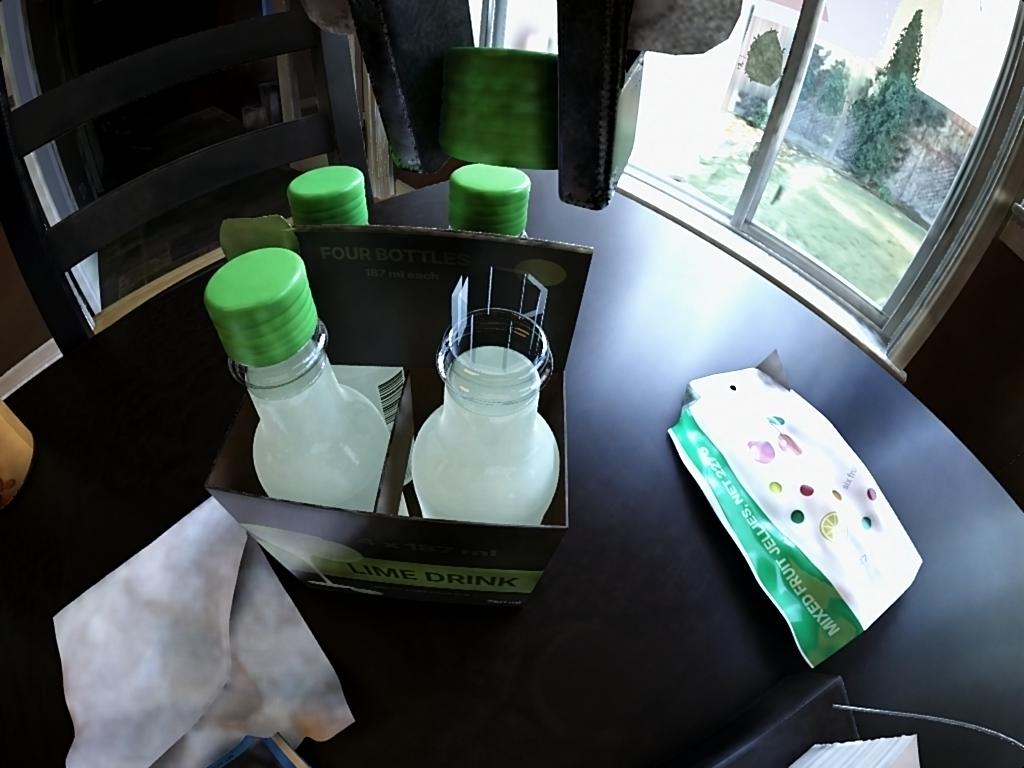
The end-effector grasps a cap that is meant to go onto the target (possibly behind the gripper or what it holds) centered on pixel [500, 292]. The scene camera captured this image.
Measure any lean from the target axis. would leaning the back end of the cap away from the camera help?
no
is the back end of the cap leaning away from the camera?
yes
